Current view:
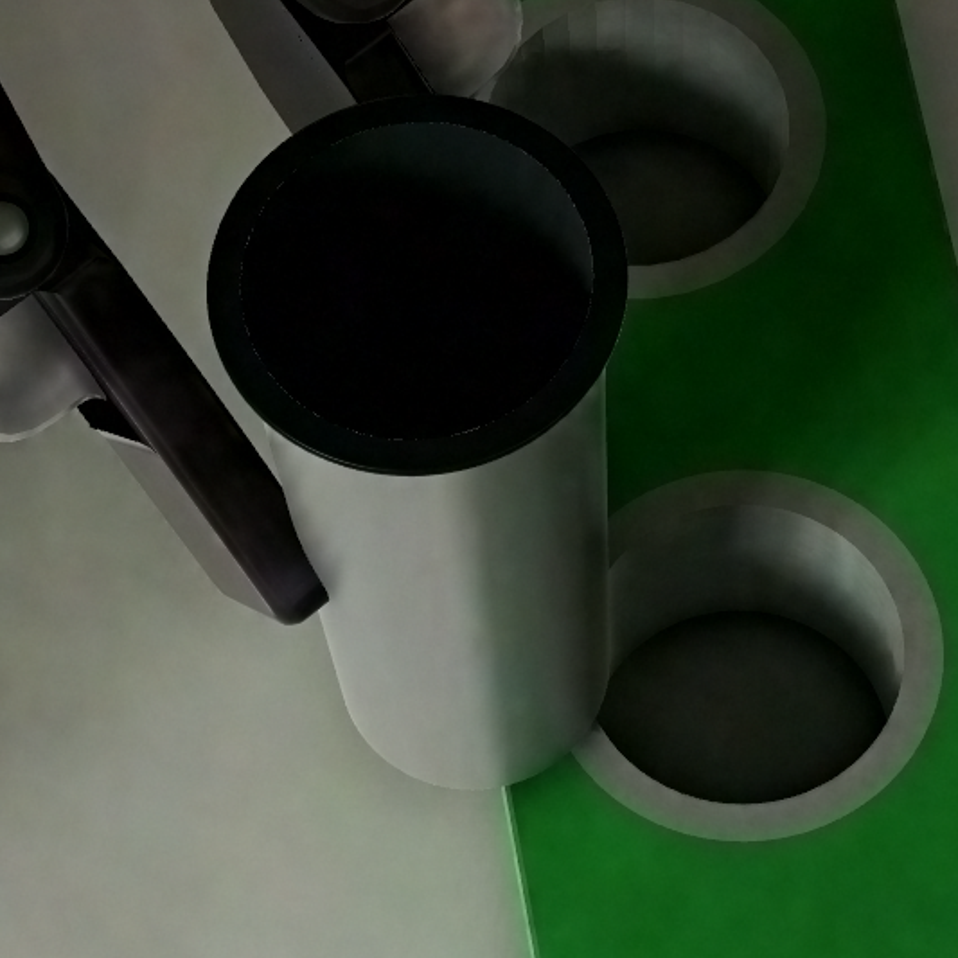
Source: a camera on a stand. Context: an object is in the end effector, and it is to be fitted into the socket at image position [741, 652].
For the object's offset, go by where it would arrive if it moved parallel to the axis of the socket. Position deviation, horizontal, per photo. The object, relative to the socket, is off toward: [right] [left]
Left
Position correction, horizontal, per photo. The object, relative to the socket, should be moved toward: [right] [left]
Right
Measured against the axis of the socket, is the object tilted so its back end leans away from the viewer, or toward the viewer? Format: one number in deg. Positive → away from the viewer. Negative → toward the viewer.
-0.2
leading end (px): [474, 664]
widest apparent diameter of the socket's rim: 324 px
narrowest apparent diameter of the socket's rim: 298 px
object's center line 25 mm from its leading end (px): [459, 565]
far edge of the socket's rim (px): [731, 504]
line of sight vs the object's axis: 21.7°
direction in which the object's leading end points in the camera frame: [0.08, 0.32, 0.94]
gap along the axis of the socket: 0.0015 m
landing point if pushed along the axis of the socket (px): [475, 670]
